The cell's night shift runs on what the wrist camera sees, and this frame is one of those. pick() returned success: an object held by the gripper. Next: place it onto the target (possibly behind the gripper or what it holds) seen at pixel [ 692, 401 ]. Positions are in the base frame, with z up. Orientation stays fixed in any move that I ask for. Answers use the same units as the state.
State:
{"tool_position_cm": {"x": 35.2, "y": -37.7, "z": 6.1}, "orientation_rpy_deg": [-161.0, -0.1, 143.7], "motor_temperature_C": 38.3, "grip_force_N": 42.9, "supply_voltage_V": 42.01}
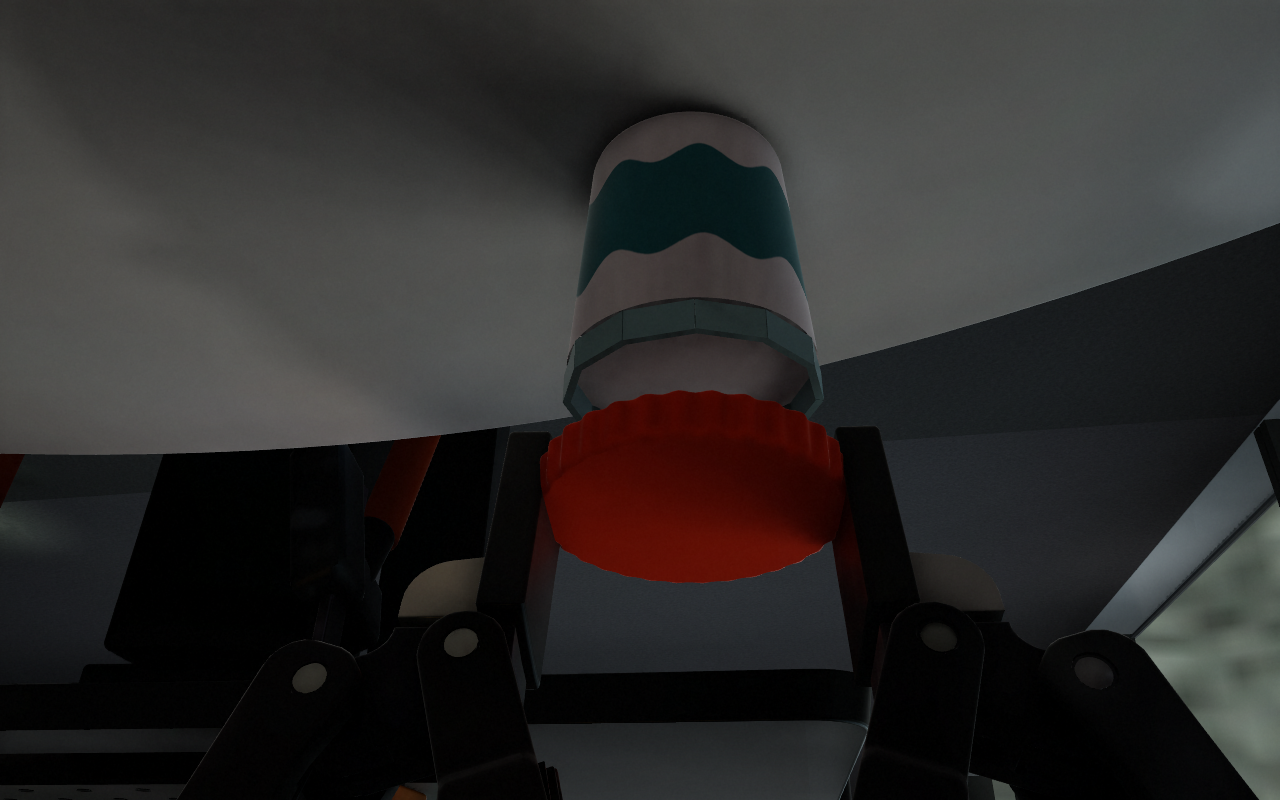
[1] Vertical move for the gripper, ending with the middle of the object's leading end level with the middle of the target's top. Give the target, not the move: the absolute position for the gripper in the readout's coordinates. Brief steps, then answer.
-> Now at {"x": 35.2, "y": -37.7, "z": 6.1}
Move by {"x": 0.0, "y": 0.0, "z": -1.5}
x: 35.2 + 0.0 = 35.2
y: -37.7 + 0.0 = -37.7
z: 6.1 - 1.5 = 4.6
Final answer: {"x": 35.2, "y": -37.7, "z": 4.6}

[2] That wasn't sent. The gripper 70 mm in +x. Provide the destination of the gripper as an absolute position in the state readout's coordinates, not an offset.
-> {"x": 42.2, "y": -37.7, "z": 6.1}
